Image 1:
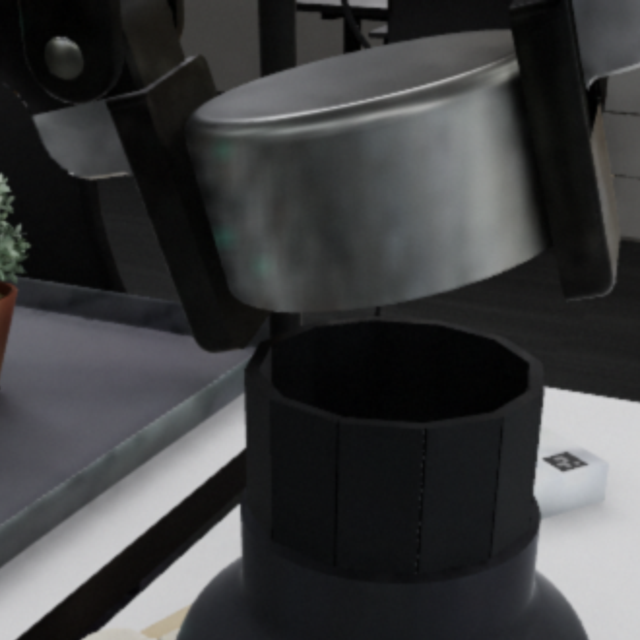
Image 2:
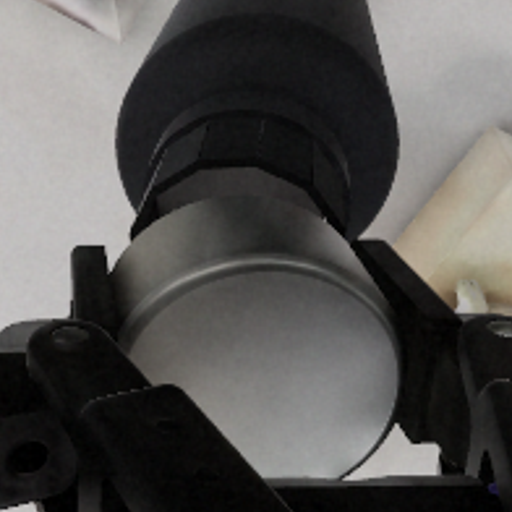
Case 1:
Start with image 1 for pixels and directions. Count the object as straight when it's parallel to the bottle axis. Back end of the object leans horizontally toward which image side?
Left
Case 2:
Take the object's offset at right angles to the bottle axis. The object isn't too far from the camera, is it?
Yes, it is.
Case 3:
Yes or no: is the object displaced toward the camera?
No
